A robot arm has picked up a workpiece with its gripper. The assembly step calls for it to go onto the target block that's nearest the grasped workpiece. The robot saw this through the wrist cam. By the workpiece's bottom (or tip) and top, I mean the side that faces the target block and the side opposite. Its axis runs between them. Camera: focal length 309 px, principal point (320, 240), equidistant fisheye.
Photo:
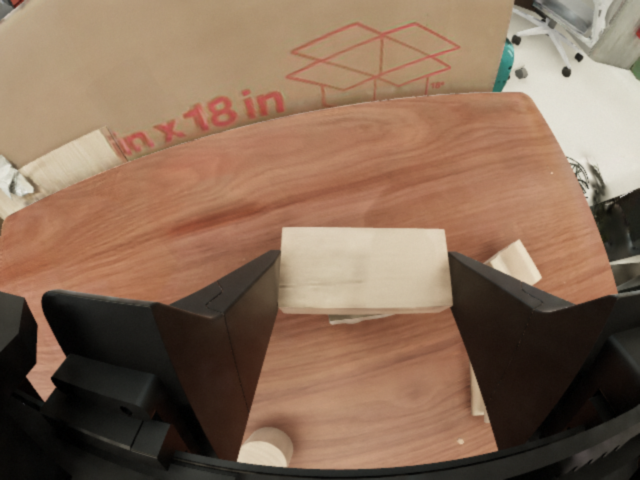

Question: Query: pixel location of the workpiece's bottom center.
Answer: (363, 277)

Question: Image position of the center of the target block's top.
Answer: (362, 279)

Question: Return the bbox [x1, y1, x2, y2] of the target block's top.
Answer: [319, 238, 406, 323]

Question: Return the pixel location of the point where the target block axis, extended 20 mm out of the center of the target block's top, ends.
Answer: (369, 268)

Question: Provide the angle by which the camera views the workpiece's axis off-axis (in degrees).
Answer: 16°

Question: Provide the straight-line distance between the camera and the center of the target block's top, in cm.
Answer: 12.1 cm

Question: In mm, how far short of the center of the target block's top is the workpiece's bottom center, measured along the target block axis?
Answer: Can't tell exactly from nearly end-on: about 0 to 4 mm. A side view would settle it.

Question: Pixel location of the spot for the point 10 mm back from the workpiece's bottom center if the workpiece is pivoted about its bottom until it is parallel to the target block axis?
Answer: (366, 272)

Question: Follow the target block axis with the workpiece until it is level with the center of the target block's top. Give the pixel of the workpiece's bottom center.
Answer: (362, 277)

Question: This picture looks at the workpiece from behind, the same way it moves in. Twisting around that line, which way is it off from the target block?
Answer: Clockwise.

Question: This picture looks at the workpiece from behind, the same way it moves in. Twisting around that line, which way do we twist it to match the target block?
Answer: Counterclockwise.

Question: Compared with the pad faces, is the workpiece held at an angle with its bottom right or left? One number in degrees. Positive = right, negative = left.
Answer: 0
